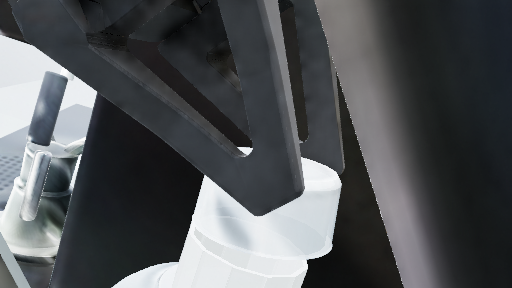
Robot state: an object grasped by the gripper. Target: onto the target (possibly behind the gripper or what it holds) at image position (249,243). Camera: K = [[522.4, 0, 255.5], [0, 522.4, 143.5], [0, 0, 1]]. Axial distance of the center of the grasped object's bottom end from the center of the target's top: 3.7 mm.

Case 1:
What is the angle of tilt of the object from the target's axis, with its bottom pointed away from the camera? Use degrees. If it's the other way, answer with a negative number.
-2
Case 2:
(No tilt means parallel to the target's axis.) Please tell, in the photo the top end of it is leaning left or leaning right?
left
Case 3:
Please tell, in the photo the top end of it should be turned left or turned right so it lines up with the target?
right
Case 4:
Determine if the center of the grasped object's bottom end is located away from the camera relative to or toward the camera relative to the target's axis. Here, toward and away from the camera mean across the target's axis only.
away
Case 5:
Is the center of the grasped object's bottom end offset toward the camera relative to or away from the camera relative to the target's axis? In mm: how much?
away, 5.0 mm
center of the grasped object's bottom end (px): (262, 229)
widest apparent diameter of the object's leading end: 142 px
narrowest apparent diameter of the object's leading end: 48 px
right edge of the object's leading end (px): (333, 244)
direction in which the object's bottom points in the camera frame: [-0.19, 0.97, 0.17]
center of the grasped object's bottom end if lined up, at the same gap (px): (253, 232)
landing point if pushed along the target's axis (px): (258, 240)
